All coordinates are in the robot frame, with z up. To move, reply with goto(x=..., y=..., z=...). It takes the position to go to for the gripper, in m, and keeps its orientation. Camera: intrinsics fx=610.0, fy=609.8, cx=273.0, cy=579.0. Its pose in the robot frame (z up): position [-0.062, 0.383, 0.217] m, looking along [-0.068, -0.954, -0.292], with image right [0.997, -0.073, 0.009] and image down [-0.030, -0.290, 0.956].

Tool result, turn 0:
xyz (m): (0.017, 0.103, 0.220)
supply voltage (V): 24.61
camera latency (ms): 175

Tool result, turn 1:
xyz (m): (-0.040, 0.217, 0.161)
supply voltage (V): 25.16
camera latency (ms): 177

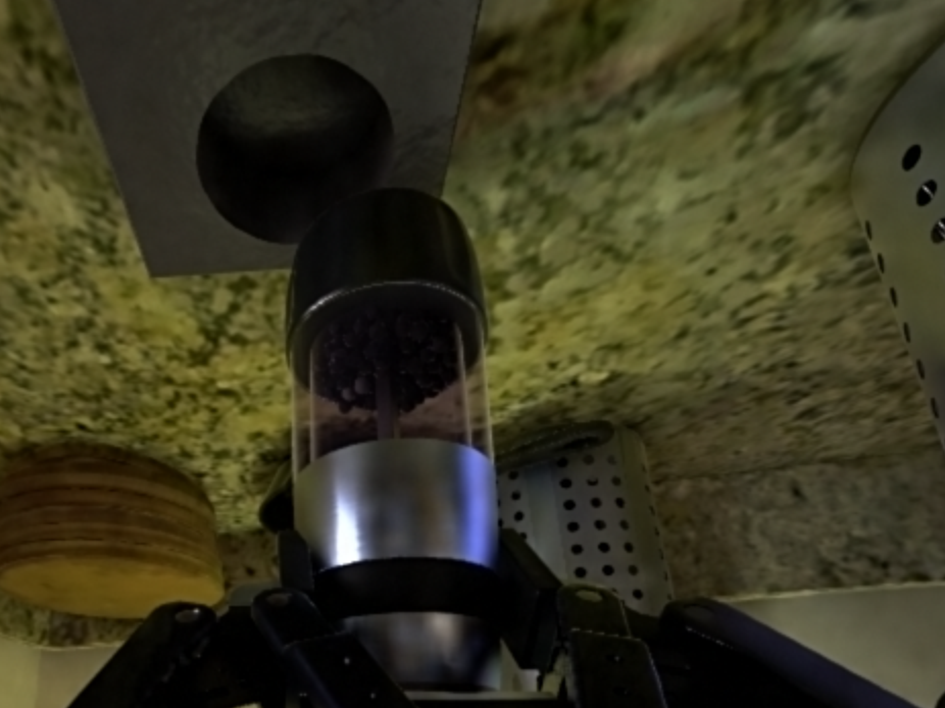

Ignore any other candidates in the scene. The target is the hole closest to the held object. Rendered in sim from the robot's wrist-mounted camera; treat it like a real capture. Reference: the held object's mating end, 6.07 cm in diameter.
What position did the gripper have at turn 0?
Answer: (0.017, 0.103, 0.220)
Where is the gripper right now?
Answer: (-0.040, 0.217, 0.161)
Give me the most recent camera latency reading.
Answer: 177 ms
